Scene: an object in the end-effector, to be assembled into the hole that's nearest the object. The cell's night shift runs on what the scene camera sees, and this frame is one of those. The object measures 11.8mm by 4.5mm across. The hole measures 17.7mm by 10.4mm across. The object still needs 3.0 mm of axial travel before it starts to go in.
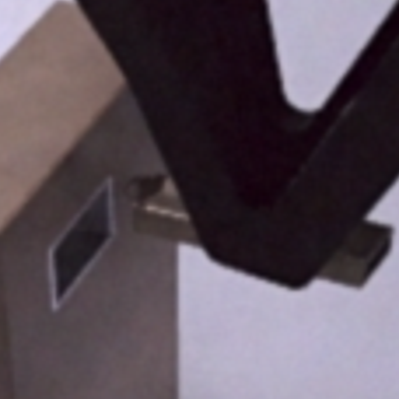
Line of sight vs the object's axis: 67.9°
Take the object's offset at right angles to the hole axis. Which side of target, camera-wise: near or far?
Far.
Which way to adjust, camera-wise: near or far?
Near.
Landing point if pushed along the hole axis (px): (107, 191)
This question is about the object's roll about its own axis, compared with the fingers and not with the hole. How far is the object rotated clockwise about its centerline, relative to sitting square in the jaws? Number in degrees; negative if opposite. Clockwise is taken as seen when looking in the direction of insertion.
10.5
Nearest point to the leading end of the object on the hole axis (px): (101, 248)
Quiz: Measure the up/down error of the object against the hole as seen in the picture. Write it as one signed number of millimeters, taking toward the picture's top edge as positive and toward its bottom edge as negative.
+8 mm
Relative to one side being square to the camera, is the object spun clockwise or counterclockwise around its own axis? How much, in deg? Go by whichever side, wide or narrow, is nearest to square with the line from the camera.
29.5° counterclockwise
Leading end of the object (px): (126, 195)
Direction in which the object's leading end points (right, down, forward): [-0.83, -0.27, 0.49]
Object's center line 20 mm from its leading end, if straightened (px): (256, 228)
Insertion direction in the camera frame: [-0.84, -0.27, 0.48]
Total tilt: 0.8°
